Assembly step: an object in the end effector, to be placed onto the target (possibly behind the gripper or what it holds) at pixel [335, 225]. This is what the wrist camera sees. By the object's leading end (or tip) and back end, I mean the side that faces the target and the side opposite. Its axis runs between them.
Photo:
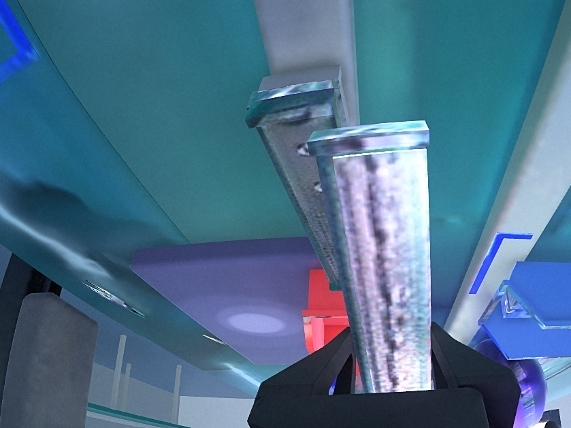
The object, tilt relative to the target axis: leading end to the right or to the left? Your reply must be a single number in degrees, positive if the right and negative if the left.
2
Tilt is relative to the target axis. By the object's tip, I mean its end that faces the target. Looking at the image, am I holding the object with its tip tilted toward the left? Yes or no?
No
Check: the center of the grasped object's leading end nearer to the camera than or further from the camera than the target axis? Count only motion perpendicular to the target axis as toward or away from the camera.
Nearer
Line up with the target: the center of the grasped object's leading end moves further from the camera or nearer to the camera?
Further
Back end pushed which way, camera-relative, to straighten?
Away from the camera.
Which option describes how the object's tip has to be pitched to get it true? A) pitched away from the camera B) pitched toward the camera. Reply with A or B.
B
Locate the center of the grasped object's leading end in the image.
(390, 316)
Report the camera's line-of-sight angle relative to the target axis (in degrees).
55°
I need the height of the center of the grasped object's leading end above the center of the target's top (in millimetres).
69.6 mm
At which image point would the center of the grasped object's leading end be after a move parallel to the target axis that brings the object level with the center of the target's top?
(387, 202)
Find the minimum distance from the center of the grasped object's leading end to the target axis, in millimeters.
38.5 mm
